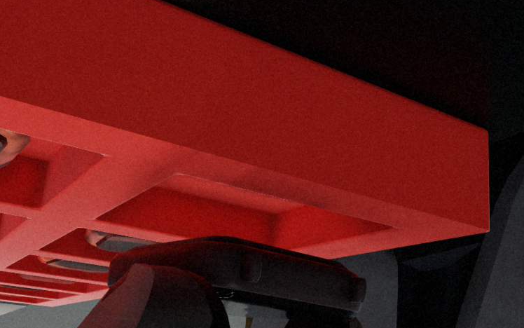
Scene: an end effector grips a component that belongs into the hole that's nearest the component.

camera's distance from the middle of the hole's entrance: 14.4 cm
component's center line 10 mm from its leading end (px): (226, 304)
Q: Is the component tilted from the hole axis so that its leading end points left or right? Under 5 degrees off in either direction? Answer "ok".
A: ok
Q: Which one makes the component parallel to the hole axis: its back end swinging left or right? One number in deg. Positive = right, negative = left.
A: +2
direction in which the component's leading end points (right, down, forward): [0.12, -0.97, 0.23]
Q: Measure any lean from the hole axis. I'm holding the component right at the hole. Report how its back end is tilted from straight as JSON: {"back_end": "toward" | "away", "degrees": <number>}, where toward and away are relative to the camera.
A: {"back_end": "away", "degrees": 2}
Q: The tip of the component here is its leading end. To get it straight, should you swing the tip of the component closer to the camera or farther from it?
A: farther
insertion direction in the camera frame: [0.08, -0.96, 0.26]
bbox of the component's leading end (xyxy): [121, 227, 358, 268]
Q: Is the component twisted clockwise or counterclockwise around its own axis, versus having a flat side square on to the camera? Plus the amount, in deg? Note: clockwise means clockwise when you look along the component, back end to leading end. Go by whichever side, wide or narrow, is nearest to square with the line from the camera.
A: clockwise, 32 degrees
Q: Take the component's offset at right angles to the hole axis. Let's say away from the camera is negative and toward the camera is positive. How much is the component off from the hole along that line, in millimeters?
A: +22 mm
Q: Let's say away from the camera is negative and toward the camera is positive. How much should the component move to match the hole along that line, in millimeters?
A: -22 mm
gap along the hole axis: 10 mm
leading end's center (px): (233, 251)
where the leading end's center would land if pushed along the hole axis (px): (237, 200)
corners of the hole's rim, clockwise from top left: (86, 219), (179, 174), (403, 229), (270, 254)
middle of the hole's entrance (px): (236, 224)
